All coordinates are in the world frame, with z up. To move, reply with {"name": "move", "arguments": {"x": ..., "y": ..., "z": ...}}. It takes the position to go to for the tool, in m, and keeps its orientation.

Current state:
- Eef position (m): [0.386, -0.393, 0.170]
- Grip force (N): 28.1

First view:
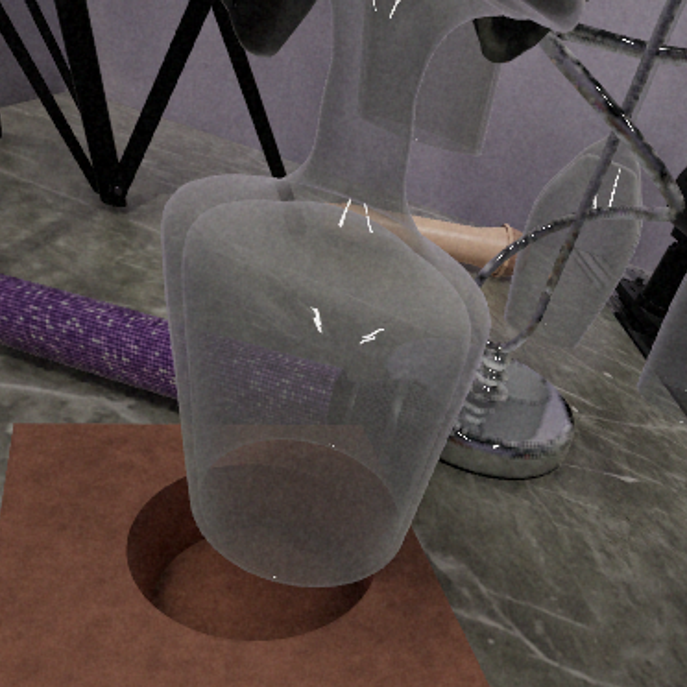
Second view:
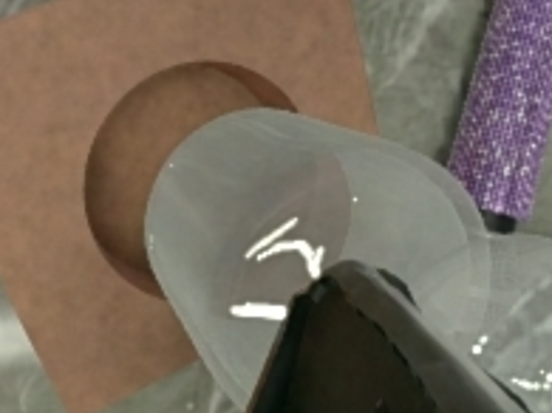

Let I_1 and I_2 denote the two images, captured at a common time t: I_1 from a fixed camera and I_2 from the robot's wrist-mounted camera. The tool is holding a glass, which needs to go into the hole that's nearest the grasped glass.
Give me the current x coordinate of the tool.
0.386 m
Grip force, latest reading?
28.1 N
